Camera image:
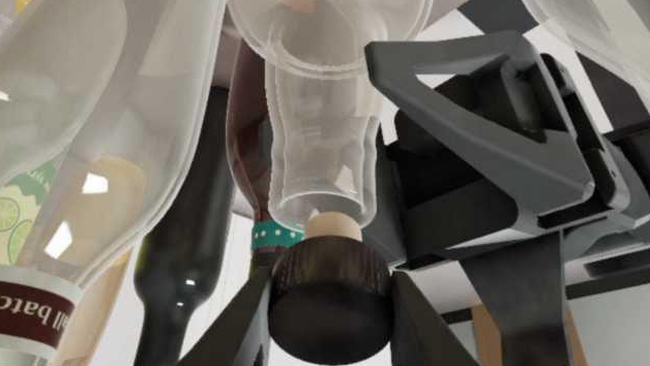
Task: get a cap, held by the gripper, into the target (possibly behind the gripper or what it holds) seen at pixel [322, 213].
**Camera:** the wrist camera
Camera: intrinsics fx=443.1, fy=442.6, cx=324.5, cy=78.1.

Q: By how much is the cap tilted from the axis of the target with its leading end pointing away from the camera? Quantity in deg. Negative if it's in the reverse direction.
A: +23
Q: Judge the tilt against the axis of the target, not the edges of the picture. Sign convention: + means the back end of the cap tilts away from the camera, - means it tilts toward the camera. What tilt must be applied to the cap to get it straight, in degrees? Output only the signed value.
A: +23
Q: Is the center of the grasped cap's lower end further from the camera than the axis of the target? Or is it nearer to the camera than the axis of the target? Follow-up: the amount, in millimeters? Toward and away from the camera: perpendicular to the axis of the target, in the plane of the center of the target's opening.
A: 0 mm
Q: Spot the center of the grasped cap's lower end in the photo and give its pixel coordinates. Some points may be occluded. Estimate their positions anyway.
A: (332, 231)
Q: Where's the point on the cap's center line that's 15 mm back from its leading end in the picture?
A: (331, 278)
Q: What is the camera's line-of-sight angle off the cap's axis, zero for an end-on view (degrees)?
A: 44
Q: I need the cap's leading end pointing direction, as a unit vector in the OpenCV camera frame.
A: [0.03, -0.42, 0.91]
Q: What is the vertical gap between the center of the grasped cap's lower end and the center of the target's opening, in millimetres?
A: 5
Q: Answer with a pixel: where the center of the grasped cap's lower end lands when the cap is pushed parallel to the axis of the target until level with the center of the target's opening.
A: (332, 213)
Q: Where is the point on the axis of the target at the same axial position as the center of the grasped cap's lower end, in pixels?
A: (321, 231)
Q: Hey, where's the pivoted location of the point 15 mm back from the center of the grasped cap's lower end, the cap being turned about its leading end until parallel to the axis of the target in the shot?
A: (331, 291)
